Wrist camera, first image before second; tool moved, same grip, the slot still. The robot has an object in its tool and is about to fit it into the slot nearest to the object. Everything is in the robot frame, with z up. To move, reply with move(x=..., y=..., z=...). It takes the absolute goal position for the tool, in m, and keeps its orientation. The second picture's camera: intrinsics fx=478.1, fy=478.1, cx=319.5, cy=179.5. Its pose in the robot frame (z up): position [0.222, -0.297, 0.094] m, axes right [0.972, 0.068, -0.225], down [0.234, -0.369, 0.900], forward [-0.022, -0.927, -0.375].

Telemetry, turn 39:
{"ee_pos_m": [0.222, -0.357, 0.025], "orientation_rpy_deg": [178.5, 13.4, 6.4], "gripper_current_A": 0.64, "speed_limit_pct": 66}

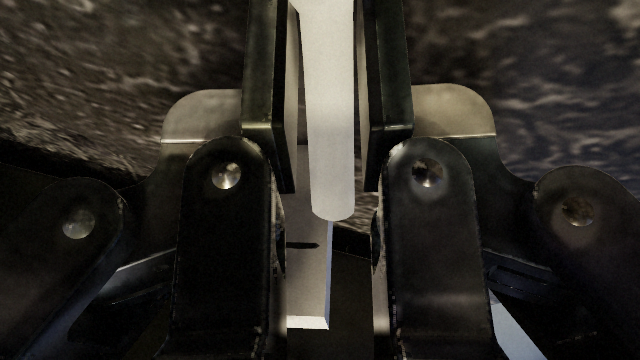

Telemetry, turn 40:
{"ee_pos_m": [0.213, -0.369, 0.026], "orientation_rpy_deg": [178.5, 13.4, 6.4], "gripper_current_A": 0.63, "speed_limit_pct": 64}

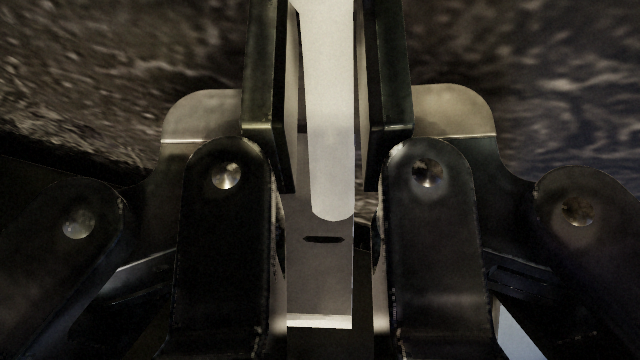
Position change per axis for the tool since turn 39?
[-0.009, -0.012, 0.001]
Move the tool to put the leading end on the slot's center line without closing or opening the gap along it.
move(x=0.208, y=-0.370, z=0.025)
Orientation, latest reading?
[178.5, 13.4, 6.4]
